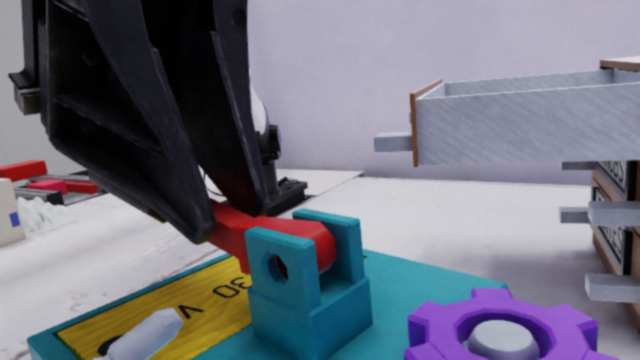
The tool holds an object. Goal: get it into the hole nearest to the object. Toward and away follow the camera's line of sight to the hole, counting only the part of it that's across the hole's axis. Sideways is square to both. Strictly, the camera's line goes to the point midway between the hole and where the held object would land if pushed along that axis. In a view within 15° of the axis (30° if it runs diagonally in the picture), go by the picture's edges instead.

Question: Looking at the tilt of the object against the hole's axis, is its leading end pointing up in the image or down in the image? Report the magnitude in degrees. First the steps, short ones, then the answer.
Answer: Leading end at [178, 314]
10 mm back along its center line: [144, 340]
If it were straight, that would be at [142, 332]
The difference has a component of 8.5 px down in the image
At about 3.99 px/mm, that's 8.5 / 3.99 = 2.1 mm
Its rear end leans asin(2.1 / 10) = 12° that way, so its leading end points up in the image
Answer: 12 deg up
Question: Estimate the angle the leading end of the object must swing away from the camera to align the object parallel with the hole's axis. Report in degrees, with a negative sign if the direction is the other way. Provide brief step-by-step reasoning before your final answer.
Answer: If it were straight, the object would be seen about 69° from end-on
It's seen about 89° from end-on
Its rear end leans 89 - 69 = 20° farther from the camera, so its leading end points closer to the camera
Answer: 20
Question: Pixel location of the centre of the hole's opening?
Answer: [274, 270]
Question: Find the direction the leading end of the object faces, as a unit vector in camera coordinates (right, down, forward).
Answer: [0.73, -0.54, 0.41]
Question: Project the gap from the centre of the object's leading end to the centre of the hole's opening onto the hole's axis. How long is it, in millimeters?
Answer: 33.1 mm
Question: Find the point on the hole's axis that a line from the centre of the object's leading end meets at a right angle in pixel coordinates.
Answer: [179, 318]
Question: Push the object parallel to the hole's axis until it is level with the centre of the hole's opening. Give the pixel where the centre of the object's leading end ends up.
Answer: [273, 268]
